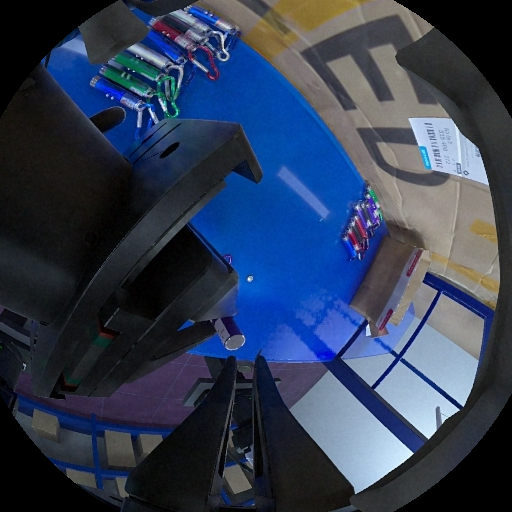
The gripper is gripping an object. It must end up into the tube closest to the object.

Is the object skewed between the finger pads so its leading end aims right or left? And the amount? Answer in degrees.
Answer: Hard to tell from this view: probably between 28° left and 6° right. I'd look again from closer, or from another side.

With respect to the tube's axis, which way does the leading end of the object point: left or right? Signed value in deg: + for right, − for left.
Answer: +26

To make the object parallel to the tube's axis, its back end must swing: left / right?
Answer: right

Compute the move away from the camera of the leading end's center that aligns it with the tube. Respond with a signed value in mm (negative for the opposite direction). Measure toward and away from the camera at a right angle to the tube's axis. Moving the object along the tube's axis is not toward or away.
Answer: -3.7

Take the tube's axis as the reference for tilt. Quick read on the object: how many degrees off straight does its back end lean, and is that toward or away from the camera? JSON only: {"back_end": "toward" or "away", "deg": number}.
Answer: {"back_end": "toward", "deg": 9}

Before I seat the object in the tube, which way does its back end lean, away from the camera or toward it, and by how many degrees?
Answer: Toward the camera, by 9 degrees.
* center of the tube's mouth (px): (235, 342)
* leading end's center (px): (245, 364)
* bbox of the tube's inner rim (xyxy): [226, 335, 244, 349]
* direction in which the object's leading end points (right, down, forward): [0.02, -0.39, 0.92]
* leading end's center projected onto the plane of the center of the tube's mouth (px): (235, 346)
